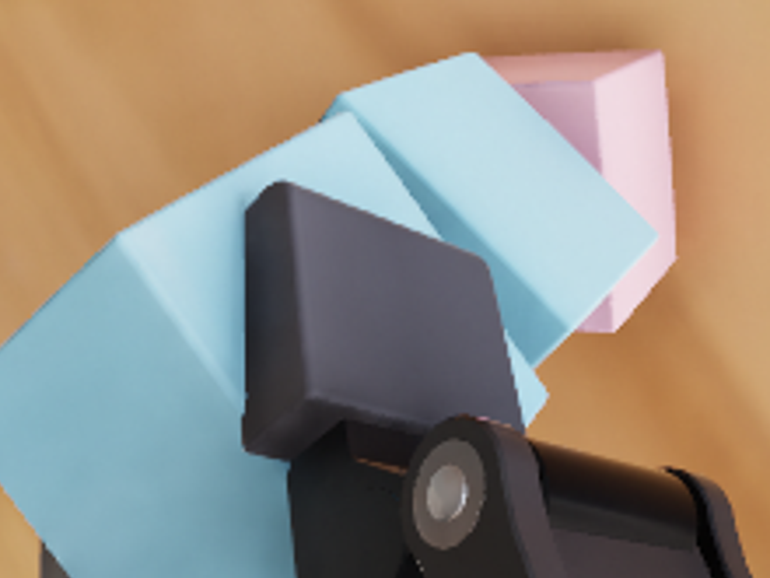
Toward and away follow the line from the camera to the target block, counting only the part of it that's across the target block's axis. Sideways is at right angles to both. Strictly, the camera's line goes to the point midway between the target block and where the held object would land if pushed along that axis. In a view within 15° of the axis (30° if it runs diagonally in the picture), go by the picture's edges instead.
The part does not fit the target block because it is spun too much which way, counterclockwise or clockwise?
clockwise
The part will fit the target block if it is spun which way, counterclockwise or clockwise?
counterclockwise
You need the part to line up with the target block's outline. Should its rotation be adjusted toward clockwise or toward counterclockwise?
It should be adjusted toward counterclockwise.
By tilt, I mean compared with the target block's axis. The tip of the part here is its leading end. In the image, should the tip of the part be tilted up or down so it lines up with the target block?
down
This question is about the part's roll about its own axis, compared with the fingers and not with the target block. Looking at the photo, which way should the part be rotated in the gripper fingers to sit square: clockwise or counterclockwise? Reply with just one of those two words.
counterclockwise
